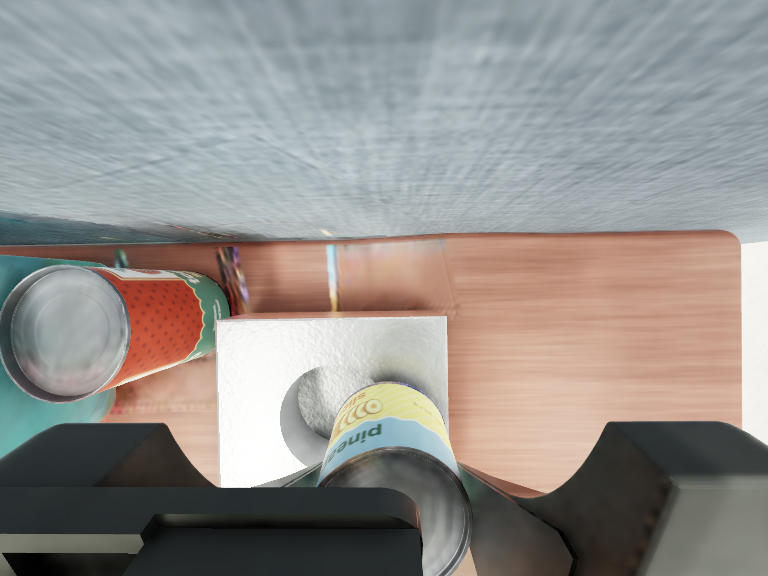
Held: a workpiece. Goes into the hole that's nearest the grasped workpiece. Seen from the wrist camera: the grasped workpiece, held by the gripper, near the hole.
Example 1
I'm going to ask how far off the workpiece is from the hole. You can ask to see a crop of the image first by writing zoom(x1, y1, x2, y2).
zoom(220, 156, 640, 576)
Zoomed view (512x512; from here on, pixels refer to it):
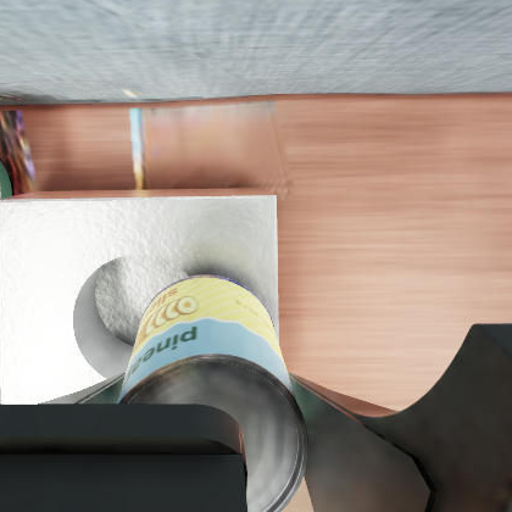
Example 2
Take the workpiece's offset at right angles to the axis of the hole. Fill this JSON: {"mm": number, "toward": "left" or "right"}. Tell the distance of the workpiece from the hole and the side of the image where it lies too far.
{"mm": 33.4, "toward": "right"}
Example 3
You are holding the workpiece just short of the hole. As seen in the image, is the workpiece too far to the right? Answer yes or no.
Yes
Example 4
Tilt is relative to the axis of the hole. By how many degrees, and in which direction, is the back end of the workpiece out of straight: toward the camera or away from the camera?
7°, away from the camera
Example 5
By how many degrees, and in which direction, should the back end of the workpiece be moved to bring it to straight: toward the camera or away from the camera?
7°, toward the camera
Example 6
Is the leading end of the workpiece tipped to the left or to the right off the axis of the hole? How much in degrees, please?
Left, 2 deg
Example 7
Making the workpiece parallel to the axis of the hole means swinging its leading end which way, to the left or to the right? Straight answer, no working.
Right
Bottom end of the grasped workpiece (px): (206, 339)
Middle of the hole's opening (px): (138, 320)
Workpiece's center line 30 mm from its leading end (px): (206, 389)
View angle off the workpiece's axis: 35 deg
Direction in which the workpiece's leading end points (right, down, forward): [0.02, -0.14, 0.99]
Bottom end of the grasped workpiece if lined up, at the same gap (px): (136, 325)
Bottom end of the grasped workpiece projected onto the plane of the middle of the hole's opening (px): (206, 333)
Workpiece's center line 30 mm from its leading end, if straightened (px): (205, 380)
